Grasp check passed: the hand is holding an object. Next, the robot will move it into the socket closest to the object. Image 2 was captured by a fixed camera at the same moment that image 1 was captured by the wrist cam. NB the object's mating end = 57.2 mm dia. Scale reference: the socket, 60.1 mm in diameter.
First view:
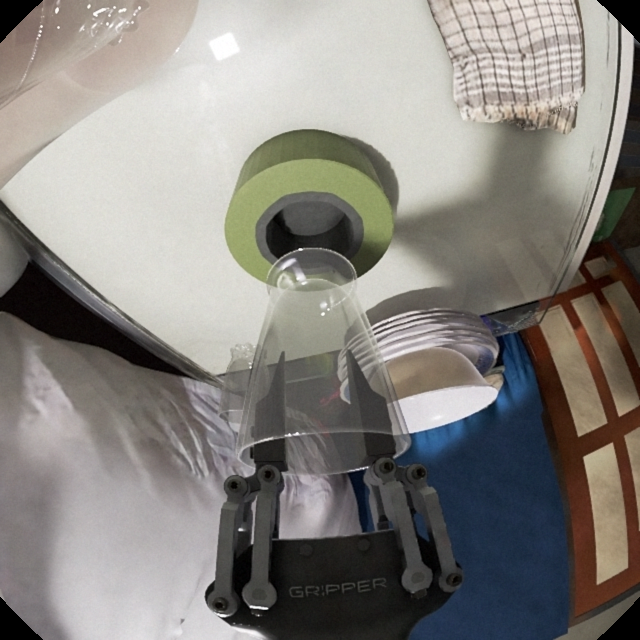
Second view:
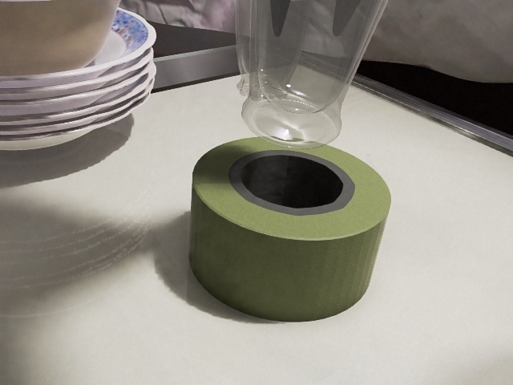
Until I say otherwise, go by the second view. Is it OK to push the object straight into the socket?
No. Swing the object's back end 3° left and 6° farther from the camera, pivoting on its leading end. Shift the object 6 mm right and 10 mm closer to the camera. Then push it straight in.
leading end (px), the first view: (311, 282)
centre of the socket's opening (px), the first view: (309, 237)
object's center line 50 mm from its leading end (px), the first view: (316, 347)
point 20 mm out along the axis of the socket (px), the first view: (311, 257)
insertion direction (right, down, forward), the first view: [-0.06, -0.82, 0.56]
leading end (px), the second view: (290, 122)
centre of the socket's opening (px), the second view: (291, 179)
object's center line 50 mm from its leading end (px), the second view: (307, 39)
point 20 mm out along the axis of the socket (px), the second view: (296, 149)
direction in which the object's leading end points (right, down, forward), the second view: [-0.14, 0.78, 0.60]
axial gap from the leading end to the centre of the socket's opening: 31 mm
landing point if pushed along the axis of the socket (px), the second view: (283, 170)
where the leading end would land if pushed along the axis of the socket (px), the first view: (309, 250)
